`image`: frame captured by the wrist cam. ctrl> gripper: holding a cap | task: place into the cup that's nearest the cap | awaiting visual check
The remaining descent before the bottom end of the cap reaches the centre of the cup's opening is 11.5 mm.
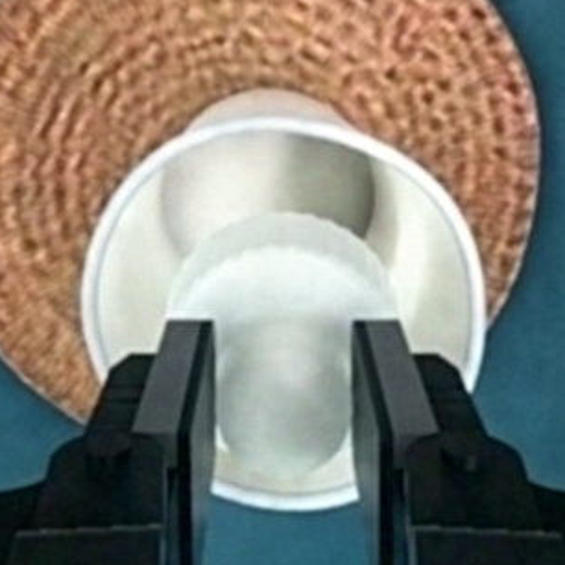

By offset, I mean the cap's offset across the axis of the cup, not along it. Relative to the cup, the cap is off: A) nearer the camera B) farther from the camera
A
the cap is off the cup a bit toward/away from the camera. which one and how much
toward, 4.6 mm
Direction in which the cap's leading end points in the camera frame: [0.01, -0.23, 0.97]
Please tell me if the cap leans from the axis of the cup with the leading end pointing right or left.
Right
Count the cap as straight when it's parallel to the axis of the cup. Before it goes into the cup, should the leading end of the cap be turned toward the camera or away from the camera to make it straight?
away
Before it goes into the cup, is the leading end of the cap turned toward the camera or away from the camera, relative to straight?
toward
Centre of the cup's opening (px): (283, 318)
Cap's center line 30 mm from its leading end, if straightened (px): (296, 402)
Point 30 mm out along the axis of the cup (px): (295, 395)
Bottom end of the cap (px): (282, 318)
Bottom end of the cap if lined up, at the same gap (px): (287, 344)
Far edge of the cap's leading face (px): (300, 421)
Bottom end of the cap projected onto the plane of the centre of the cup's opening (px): (278, 293)
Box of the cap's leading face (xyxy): [167, 210, 398, 421]
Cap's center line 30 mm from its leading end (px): (283, 426)
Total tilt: 8 degrees
